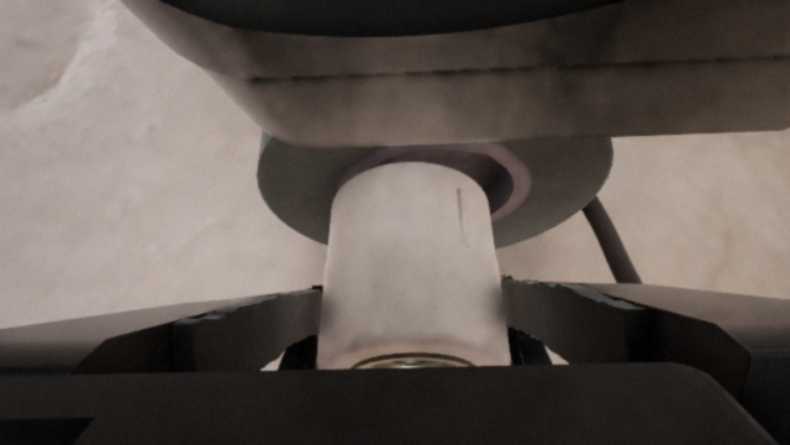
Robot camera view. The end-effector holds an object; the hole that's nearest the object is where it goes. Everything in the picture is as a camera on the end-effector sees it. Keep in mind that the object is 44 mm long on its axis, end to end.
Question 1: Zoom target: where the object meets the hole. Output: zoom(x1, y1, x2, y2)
zoom(290, 80, 630, 420)
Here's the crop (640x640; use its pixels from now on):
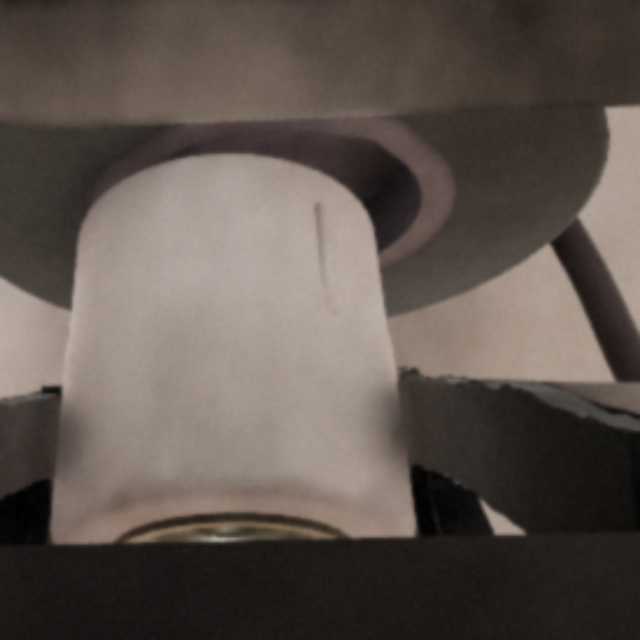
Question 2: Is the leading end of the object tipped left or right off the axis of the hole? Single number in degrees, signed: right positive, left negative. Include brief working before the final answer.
Leading end at (225, 245)
30 mm back along its center line: (230, 444)
If it were straight, that would be at (235, 454)
The difference has a component of 3.6 px left
At about 7.98 px/mm, that's 3.6 / 7.98 = 0.5 mm
Its rear end leans asin(0.5 / 30) = 1° that way, so its leading end points right
So: 1
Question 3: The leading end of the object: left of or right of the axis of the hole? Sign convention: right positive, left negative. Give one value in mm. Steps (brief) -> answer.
Leading end at (225, 245), hole at (267, 217)
Gap along the axis ≈ 4.2 mm
Pushed straight in, it lands at (224, 219)
Its miss has a component of 43.2 px left
Scale that way ≈ 6.96 px/mm
Offset = 43.2 / 6.96 = 6.2 mm
So: -6.2
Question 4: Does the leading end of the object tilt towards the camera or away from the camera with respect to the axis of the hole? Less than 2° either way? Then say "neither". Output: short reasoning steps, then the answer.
If it were straight, the object would be seen about 62° from end-on
It's seen about 55° from end-on
Its rear end leans 62 - 55 = 7° towards the camera, so its leading end points away from the camera
So: Away
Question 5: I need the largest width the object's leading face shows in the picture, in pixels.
295
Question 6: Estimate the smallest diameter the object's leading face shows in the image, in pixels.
170
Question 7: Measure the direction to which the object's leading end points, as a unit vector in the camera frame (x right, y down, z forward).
[0.00, -0.83, 0.55]
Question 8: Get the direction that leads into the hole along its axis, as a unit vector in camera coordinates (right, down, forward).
[-0.03, -0.89, 0.45]
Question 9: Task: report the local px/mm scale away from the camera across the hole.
3.4
